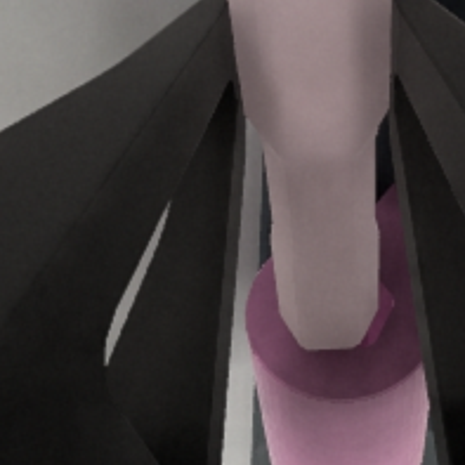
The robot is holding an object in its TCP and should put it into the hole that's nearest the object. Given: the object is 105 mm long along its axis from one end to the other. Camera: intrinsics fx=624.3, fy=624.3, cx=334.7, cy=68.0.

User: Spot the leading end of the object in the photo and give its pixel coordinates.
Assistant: x=329, y=311

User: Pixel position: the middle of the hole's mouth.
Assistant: x=341, y=303

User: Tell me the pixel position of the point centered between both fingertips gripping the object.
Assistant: x=313, y=16

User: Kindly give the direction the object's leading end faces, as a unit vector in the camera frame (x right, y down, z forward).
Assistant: [0.03, 0.83, 0.55]

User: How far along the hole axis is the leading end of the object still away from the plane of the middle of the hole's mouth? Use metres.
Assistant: 0.0022 m

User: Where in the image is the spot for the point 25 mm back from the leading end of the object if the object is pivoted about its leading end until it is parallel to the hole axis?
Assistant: x=324, y=226

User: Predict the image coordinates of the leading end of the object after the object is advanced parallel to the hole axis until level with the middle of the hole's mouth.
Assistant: x=329, y=318

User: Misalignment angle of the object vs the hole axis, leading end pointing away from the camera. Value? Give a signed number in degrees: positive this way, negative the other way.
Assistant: -2

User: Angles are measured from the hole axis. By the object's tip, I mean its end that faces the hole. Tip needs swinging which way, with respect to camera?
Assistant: Away from the camera.

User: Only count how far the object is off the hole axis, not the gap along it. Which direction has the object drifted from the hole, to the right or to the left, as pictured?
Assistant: It has drifted to the left.

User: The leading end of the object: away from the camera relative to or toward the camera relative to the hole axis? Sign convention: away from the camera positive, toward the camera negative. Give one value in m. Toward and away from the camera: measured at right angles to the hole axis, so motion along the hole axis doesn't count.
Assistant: -0.0032

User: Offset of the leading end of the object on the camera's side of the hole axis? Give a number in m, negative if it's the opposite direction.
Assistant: 0.0032

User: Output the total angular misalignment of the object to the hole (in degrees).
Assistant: 2
